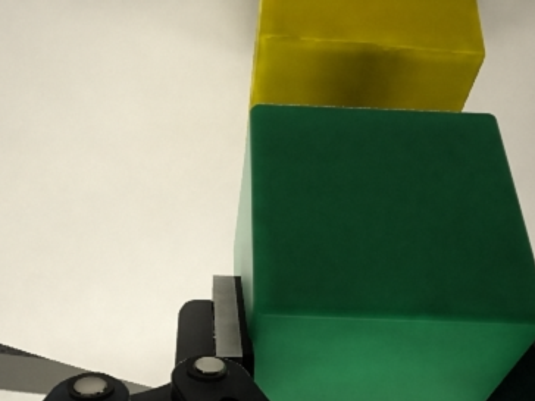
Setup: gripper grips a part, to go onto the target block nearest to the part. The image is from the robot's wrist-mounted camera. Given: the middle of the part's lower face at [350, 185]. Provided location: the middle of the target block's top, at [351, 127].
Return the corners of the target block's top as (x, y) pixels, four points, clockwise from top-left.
[259, 34], [489, 54], [425, 202], [241, 184]
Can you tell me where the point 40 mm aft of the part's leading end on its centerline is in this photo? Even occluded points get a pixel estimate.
[367, 339]
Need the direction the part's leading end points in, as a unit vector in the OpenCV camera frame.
[0.02, -0.83, 0.55]
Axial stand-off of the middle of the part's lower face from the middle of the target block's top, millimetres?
18.3 mm
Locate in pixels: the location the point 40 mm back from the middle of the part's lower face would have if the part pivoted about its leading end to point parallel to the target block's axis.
[352, 338]
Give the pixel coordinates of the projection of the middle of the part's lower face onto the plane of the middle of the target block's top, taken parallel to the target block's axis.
[349, 127]
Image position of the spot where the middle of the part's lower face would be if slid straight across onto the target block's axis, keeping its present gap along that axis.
[352, 185]
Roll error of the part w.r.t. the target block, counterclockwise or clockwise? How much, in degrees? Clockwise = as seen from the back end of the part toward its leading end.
0°
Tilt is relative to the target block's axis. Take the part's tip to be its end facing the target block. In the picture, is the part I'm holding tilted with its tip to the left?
Yes
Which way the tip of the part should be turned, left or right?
It should be turned to the right.
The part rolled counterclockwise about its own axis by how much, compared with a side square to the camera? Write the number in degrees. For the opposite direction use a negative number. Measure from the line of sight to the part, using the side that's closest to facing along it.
-15
